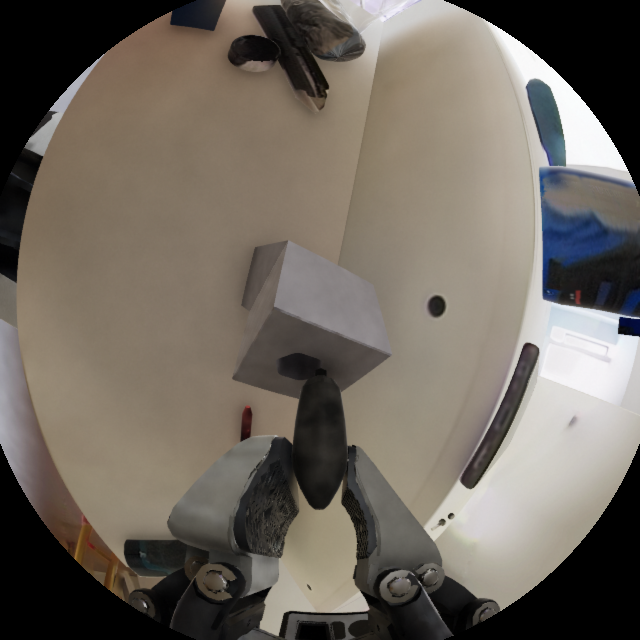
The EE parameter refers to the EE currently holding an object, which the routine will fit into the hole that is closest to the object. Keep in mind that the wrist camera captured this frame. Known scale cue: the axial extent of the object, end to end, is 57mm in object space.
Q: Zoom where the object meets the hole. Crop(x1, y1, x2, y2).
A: crop(220, 310, 450, 540)
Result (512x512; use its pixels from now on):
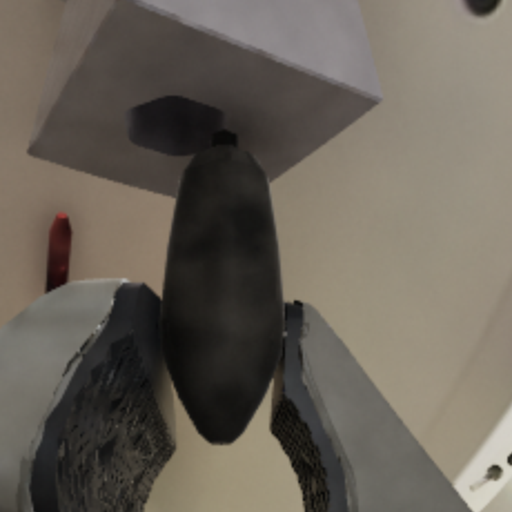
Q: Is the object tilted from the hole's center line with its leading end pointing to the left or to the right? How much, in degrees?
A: Right, 2°
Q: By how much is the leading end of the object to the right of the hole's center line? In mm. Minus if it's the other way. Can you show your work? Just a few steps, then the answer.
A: Leading end at (224, 139), hole at (176, 128)
Gap along the axis ≈ 0.9 mm
Pushed straight in, it lands at (224, 135)
Its miss has a component of 48.4 px to the right
Scale that way ≈ 5.17 px/mm
Offset = 48.4 / 5.17 = 9.4 mm
So: 9.4
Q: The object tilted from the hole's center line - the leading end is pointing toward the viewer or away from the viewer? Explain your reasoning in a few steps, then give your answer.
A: If it were straight, the object would be seen about 58° from end-on
It's seen about 48° from end-on
Its rear end leans 58 - 48 = 10° toward the viewer, so its leading end points away from the viewer
So: Away
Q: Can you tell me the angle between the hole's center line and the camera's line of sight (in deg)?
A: 57°
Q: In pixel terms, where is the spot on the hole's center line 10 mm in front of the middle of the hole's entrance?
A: (173, 174)
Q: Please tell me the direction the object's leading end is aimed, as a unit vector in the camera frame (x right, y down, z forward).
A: [0.01, -0.57, 0.82]
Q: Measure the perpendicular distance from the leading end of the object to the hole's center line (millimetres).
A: 9.6 mm
